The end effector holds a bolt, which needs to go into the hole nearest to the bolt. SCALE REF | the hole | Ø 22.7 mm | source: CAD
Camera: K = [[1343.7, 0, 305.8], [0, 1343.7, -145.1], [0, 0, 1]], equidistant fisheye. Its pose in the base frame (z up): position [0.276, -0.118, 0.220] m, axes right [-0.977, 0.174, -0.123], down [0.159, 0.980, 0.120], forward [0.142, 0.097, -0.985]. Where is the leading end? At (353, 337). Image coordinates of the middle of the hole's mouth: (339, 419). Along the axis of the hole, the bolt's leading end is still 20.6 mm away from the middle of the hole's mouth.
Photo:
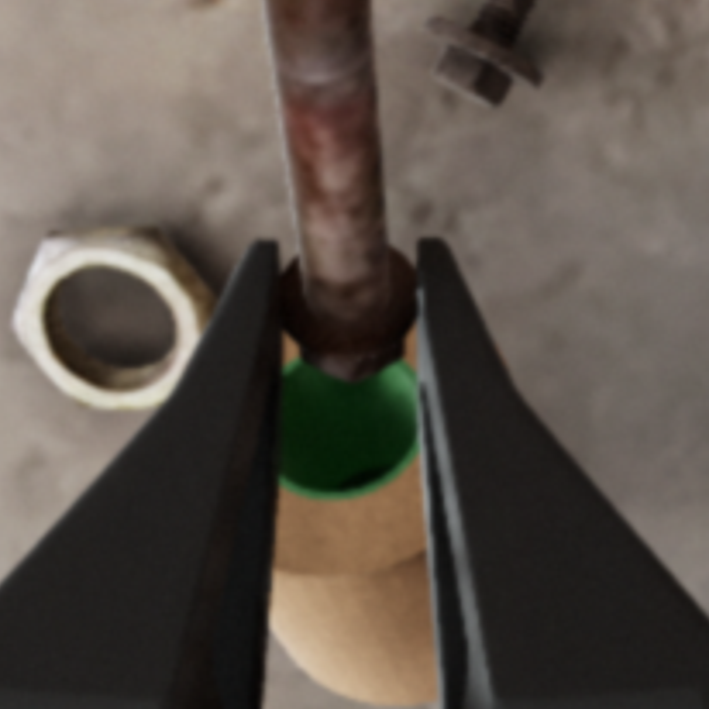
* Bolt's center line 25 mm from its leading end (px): (340, 216)
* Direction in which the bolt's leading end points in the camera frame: [0.08, 0.80, 0.59]
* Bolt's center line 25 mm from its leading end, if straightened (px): (311, 220)
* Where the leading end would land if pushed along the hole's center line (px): (381, 415)
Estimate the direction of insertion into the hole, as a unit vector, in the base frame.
[0.00, 0.86, -0.51]
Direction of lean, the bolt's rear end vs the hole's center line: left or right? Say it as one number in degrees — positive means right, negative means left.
7
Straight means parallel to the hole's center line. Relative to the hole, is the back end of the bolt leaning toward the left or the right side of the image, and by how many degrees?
Toward the right side, 7 degrees
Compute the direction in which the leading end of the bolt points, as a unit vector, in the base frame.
[0.13, 0.86, -0.50]
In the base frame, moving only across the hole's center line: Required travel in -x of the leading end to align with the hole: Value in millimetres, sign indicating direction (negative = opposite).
-5.9
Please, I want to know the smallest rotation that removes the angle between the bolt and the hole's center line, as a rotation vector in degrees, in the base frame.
[-1, 4, 6]
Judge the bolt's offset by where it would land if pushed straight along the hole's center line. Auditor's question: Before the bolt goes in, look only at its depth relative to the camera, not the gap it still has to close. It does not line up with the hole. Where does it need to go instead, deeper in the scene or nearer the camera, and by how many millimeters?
Deeper in the scene, 1.7 mm
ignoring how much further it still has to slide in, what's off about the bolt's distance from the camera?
it's too close
